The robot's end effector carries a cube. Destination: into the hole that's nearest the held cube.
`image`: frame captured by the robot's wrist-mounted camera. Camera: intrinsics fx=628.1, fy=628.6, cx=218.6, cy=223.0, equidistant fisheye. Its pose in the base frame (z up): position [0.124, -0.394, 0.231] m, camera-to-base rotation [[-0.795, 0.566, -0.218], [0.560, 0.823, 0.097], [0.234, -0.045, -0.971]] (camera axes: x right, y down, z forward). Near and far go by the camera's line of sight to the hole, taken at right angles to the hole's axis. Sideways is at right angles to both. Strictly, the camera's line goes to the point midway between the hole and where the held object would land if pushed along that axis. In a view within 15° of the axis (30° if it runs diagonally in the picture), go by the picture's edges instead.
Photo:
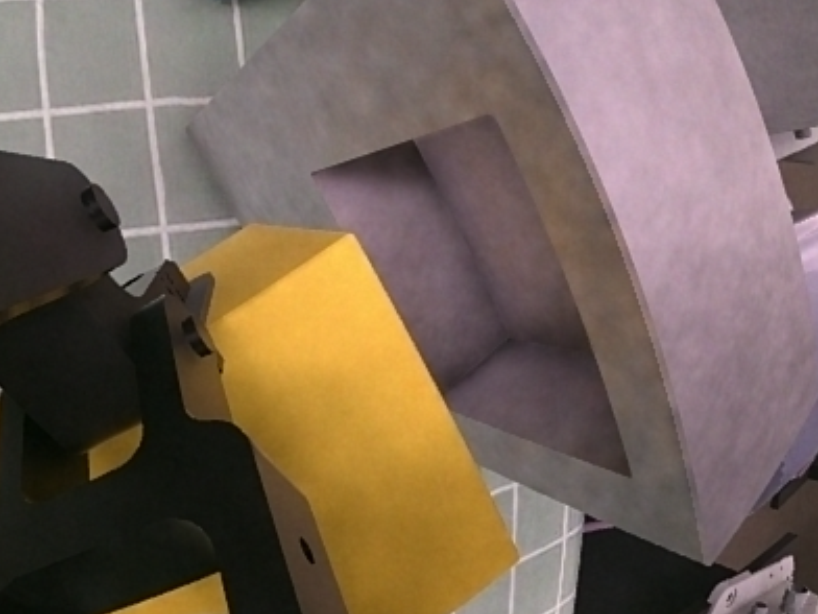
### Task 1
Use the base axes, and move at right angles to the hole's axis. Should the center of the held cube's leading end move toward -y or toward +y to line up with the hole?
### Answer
-y
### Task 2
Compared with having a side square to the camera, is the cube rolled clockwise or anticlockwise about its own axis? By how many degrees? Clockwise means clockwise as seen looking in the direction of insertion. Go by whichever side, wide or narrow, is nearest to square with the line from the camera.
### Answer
clockwise, 24.7°
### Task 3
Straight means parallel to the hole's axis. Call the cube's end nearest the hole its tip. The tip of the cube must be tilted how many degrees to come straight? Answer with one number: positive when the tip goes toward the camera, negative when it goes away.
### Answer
-6.2°
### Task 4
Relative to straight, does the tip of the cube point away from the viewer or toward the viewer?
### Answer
toward
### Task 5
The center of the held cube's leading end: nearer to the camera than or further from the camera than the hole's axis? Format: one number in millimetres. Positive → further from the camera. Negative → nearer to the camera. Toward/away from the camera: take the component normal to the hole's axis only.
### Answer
7
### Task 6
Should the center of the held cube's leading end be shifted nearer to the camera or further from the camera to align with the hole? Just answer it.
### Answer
nearer
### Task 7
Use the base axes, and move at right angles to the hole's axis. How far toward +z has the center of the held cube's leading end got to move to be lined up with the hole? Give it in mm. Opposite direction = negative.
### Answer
6
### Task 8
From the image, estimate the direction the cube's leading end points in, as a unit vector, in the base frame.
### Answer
[-0.99, 0.05, 0.11]
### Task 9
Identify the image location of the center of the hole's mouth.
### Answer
(456, 304)
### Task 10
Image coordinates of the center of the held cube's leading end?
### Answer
(373, 371)
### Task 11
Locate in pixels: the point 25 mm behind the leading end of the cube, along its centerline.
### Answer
(272, 439)
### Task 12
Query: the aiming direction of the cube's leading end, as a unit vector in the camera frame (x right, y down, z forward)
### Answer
[0.84, -0.53, 0.12]
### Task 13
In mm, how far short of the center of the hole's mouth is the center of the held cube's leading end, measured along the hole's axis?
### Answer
21 mm
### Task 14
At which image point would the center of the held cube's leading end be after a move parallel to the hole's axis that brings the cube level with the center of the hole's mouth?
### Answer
(447, 314)
